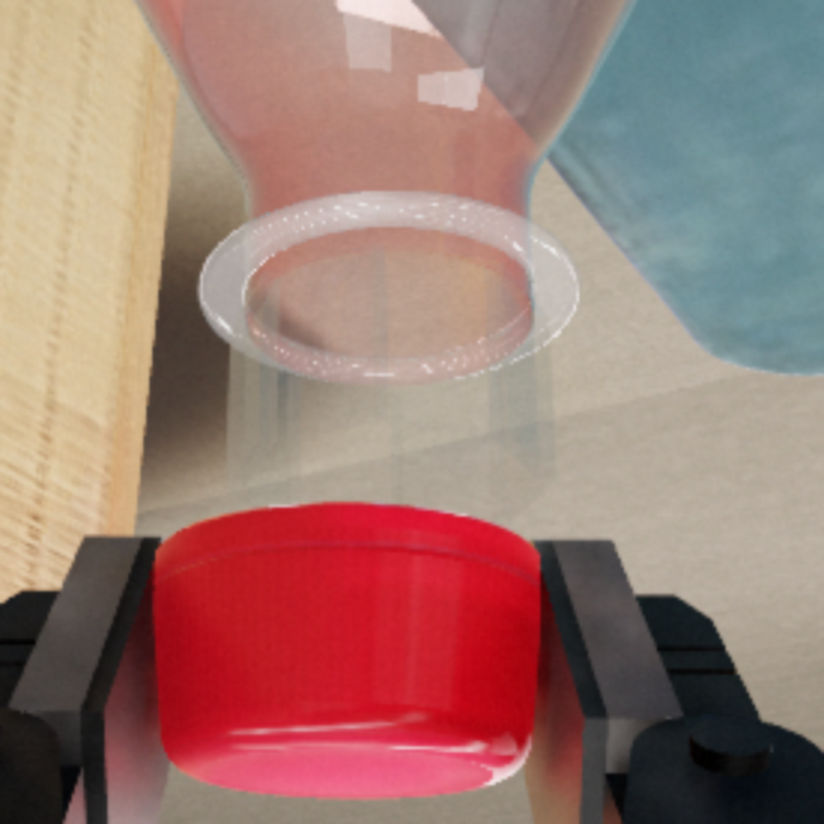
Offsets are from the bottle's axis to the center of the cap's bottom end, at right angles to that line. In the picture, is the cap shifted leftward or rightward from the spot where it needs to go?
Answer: It's shifted leftward.
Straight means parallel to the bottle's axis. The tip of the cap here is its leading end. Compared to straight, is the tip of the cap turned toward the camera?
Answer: Yes
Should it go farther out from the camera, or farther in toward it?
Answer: Farther in toward the camera, 6.9 mm.
